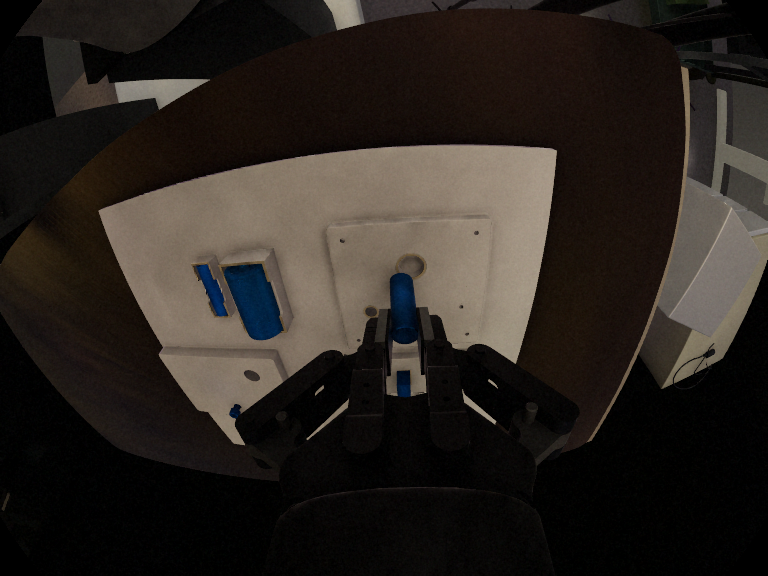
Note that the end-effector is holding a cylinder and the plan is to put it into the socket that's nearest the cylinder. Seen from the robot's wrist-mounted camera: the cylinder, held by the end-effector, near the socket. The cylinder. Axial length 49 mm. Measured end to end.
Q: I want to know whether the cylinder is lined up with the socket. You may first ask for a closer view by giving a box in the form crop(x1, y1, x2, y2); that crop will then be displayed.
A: crop(310, 240, 440, 370)
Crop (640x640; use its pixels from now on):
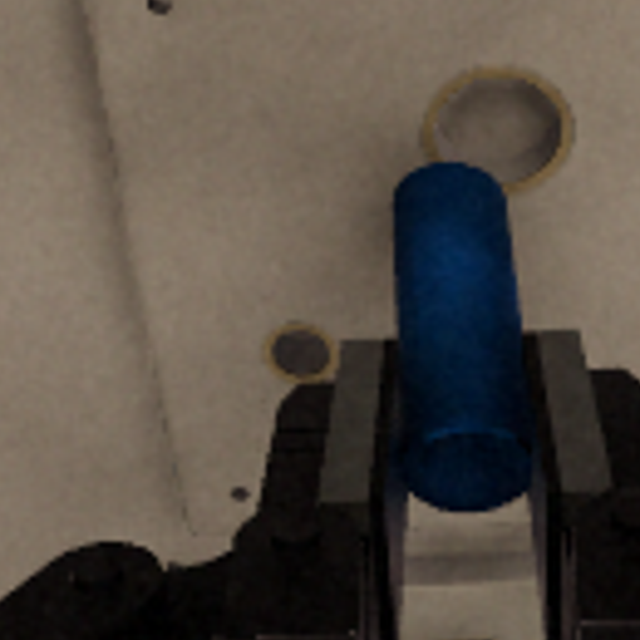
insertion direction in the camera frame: [0.02, -0.55, 0.83]

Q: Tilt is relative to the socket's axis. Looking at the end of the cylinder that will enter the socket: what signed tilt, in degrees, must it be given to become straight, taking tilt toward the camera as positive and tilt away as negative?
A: -7°

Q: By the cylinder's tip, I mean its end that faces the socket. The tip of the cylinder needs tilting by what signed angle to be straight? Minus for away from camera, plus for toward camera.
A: -7°
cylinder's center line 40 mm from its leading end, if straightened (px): (457, 385)
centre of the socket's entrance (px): (497, 133)
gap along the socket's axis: 9 mm
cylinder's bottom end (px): (449, 201)

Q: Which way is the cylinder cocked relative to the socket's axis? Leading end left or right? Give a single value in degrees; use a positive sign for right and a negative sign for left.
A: -1
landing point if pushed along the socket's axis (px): (447, 168)

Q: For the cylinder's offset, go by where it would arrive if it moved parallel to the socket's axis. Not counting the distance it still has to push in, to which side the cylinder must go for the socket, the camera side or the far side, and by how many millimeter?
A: To the camera side, 5 mm.

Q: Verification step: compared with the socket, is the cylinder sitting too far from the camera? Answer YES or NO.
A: YES
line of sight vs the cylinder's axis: 40°
